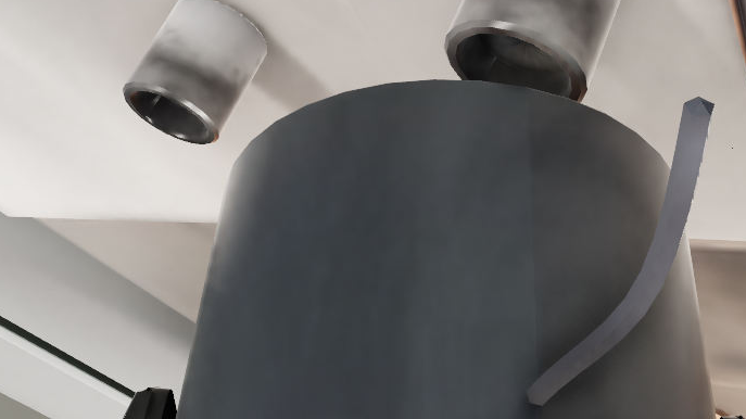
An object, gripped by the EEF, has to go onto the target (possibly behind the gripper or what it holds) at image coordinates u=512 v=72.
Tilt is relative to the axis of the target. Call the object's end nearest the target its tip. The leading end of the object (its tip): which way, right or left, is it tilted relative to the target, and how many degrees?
Left, 18°

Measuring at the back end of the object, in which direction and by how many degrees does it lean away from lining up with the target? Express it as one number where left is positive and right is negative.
-18°

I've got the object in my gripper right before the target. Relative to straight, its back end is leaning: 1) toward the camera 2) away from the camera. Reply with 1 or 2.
1

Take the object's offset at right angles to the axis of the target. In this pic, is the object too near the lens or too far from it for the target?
Too far

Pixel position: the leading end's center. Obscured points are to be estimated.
(452, 219)

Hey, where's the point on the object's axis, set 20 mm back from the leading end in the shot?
(447, 384)

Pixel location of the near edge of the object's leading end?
(494, 80)

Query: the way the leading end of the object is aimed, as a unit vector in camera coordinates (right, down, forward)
[0.03, -0.79, 0.61]

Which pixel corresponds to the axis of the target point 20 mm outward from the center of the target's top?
(451, 218)

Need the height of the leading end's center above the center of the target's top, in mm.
17.1 mm

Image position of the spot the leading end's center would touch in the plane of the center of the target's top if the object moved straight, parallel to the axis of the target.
(501, 100)

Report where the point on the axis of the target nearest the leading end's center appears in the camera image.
(461, 195)

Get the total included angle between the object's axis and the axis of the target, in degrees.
21 degrees
